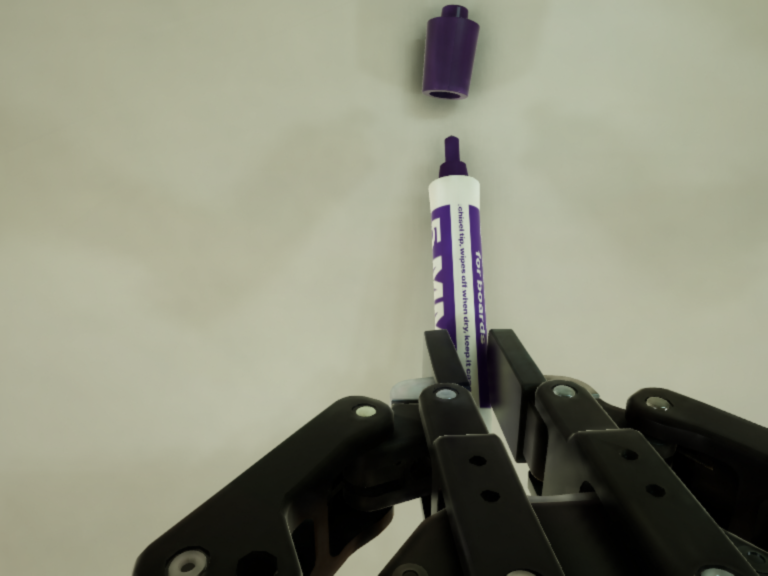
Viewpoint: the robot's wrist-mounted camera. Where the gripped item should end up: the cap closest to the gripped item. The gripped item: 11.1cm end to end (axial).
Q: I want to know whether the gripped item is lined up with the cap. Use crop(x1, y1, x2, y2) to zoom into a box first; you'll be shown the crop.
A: crop(340, 40, 530, 230)
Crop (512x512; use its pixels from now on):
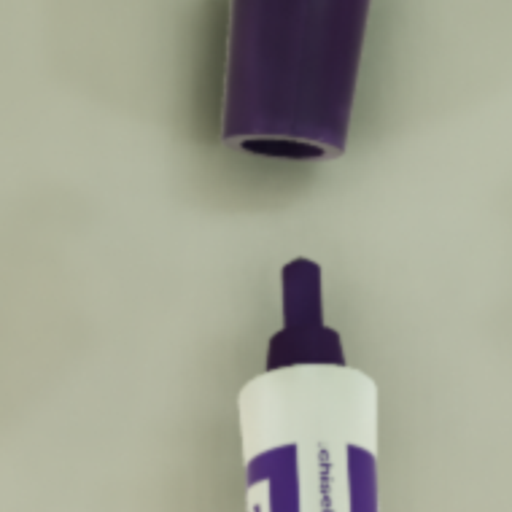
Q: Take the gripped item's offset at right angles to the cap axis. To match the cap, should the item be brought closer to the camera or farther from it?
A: Farther
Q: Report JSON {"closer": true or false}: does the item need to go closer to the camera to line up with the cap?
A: {"closer": false}
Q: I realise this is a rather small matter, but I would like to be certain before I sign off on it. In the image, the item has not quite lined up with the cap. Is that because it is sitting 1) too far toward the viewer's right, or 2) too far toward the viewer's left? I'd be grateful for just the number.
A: 1
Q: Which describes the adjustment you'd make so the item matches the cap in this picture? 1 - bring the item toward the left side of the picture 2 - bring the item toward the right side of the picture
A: 1
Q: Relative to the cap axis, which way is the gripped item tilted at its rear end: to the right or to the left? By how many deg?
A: right, 9°
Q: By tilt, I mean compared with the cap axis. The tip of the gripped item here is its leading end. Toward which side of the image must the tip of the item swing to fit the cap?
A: Right
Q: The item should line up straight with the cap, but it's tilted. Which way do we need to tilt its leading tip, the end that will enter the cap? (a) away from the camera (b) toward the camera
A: b
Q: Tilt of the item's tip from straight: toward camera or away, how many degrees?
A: Away, 22°
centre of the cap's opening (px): (282, 148)
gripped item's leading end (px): (300, 256)
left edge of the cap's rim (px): (240, 144)
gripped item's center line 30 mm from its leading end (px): (310, 474)
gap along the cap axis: 15 mm
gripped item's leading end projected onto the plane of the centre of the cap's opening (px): (314, 139)
